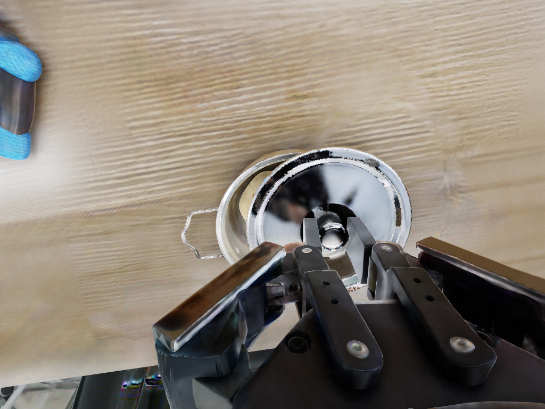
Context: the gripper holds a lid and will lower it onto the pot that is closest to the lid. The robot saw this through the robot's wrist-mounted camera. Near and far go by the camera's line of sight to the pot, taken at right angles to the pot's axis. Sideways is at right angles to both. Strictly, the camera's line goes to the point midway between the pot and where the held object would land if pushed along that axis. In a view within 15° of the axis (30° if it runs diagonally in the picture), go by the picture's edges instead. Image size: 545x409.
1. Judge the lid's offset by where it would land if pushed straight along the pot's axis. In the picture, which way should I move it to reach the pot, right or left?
left
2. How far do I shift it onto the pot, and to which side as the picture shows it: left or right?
19.1 mm to the left
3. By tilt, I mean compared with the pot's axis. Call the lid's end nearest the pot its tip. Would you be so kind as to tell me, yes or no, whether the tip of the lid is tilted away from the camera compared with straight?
Yes
